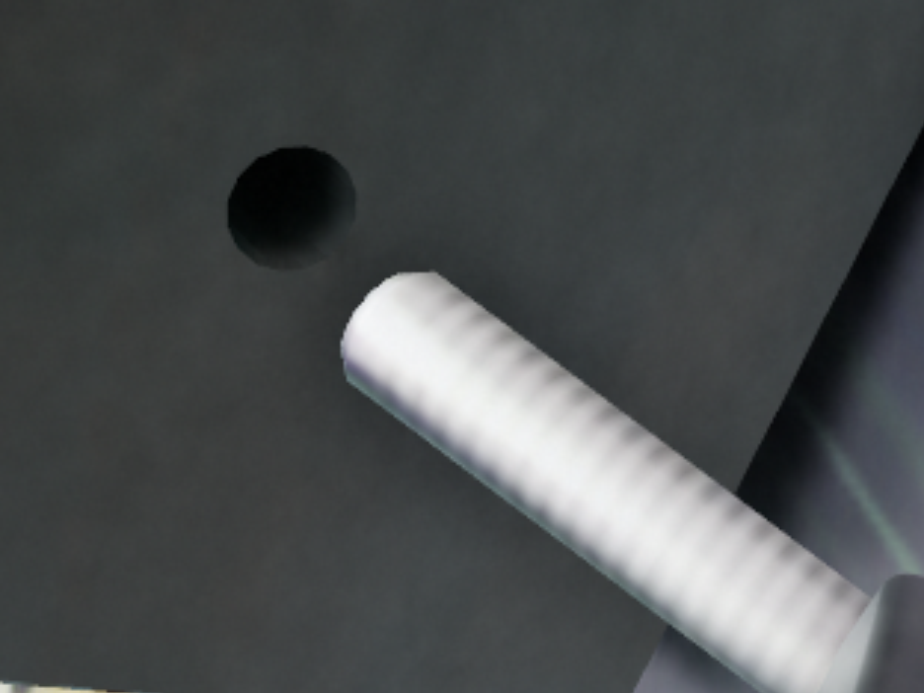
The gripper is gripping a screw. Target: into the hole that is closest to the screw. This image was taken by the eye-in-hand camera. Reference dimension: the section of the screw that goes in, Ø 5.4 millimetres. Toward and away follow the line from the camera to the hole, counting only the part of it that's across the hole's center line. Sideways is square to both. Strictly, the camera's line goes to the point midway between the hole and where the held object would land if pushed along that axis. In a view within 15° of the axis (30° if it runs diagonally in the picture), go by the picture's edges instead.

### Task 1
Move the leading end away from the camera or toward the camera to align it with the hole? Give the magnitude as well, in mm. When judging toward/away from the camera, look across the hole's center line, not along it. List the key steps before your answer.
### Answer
Leading end at (378, 316), hole at (293, 209)
Gap along the axis ≈ 15.9 mm
Pushed straight in, it lands at (221, 167)
Its miss has a component of 80.2 px toward the camera
Scale that way ≈ 20.7 px/mm
Offset = 80.2 / 20.7 = 3.9 mm
So: 3.9 mm away

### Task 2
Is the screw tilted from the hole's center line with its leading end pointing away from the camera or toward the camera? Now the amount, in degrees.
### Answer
32° toward

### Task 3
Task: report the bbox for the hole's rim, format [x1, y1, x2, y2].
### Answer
[227, 146, 356, 271]

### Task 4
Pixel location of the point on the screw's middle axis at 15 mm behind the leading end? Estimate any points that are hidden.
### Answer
(680, 543)

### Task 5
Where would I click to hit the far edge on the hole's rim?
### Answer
(336, 250)

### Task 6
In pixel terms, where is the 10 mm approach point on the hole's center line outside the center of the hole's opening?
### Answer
(389, 298)

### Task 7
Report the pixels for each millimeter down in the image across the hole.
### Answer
21.8
